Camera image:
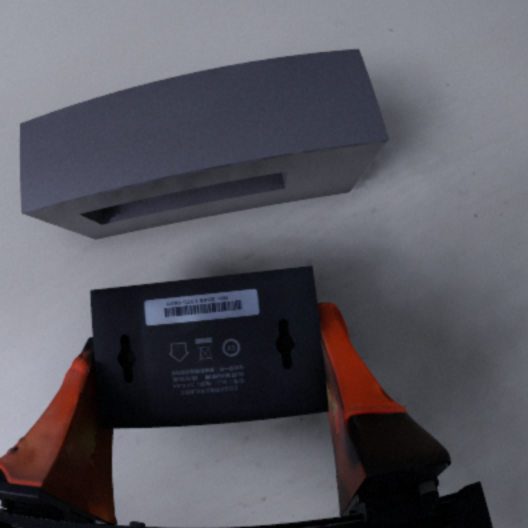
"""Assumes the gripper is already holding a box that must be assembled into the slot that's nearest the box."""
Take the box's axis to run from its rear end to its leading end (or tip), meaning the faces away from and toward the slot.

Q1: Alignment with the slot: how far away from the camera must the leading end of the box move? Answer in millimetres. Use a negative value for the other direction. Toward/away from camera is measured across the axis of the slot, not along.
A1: 2.7
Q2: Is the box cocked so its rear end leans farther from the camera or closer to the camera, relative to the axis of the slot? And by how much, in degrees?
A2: 5° closer
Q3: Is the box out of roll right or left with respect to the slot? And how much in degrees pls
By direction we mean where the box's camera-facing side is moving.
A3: 3° right
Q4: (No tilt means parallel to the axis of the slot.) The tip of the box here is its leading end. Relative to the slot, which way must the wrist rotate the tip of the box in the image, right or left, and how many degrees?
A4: Left, 4 degrees
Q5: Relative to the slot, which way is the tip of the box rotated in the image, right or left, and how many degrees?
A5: Right, 4 degrees
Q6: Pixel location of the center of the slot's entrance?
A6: (184, 199)
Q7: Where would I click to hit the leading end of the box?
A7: (201, 282)
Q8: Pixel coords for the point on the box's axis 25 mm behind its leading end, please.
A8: (207, 348)
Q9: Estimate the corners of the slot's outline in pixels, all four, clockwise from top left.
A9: (78, 214), (287, 171), (285, 188), (101, 224)
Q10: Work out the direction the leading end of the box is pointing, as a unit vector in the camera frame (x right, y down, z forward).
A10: [-0.10, -0.98, 0.17]
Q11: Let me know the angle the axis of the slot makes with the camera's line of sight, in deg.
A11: 74
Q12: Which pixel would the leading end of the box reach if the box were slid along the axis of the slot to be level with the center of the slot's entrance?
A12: (188, 196)
